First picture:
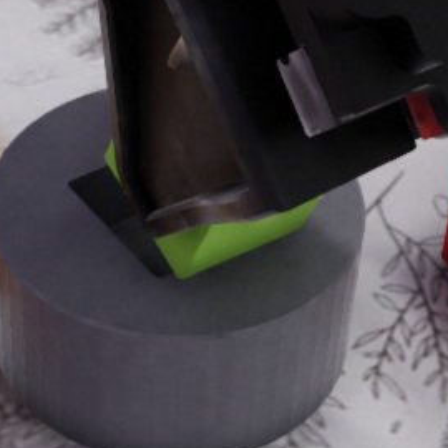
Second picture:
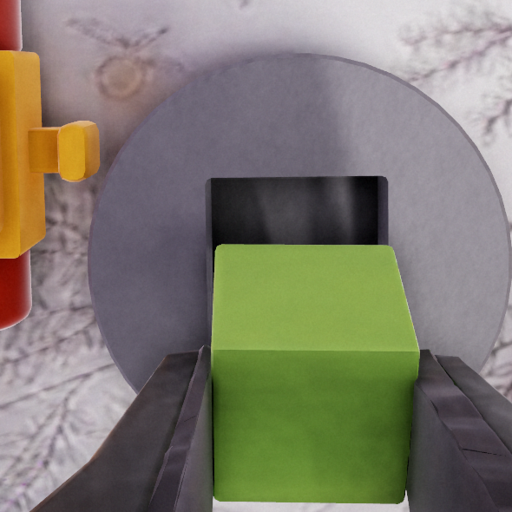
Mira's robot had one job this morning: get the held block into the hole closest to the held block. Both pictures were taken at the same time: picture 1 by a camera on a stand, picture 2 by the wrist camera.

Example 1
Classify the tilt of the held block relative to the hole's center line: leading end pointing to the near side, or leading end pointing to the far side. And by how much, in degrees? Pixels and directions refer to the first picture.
far side, 16°
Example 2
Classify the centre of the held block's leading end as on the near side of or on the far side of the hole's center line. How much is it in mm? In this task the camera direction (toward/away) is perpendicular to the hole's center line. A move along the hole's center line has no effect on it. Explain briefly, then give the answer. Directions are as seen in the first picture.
Leading end at (202, 194), hole at (178, 199)
Gap along the axis ≈ 5.8 mm
Pushed straight in, it lands at (201, 219)
Its miss has a component of 18.5 px to the near side
Scale that way ≈ 4.06 px/mm
Offset = 18.5 / 4.06 = 4.6 mm
So: near side, 4.6 mm
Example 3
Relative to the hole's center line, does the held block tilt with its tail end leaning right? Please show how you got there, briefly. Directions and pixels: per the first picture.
Leading end at (202, 194)
10 mm back along its center line: (219, 164)
If it were straight, that would be at (205, 149)
The difference has a component of 14.8 px right
At about 6.21 px/mm, that's 14.8 / 6.21 = 2.4 mm
Its tail end leans asin(2.4 / 10) = 14° that way, so its leading end points left
So: yes
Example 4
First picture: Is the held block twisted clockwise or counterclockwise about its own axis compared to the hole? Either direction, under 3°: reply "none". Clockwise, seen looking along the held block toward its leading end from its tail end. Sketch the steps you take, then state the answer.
Across its leading end, its midline runs from (165, 133) to (241, 255)
Matched to the hole, that would run from (163, 134) to (242, 255)
So it's rolled about 1° clockwise
So: none
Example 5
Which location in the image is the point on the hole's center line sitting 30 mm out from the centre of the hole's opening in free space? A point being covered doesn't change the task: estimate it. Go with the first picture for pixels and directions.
(184, 61)
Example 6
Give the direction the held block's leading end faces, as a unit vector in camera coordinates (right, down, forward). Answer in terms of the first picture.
[-0.35, 0.43, 0.83]
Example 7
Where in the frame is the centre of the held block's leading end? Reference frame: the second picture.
(301, 315)
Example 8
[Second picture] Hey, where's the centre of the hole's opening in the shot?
(296, 266)
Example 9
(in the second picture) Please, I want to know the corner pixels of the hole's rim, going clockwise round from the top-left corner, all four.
(204, 178), (388, 175), (388, 355), (208, 355)
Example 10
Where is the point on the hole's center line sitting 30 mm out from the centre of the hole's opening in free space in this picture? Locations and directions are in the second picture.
(303, 313)
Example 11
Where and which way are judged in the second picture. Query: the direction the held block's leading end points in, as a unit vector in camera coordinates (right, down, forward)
[0.03, -0.46, 0.89]
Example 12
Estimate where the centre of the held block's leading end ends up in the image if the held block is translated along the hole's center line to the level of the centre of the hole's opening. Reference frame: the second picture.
(300, 306)
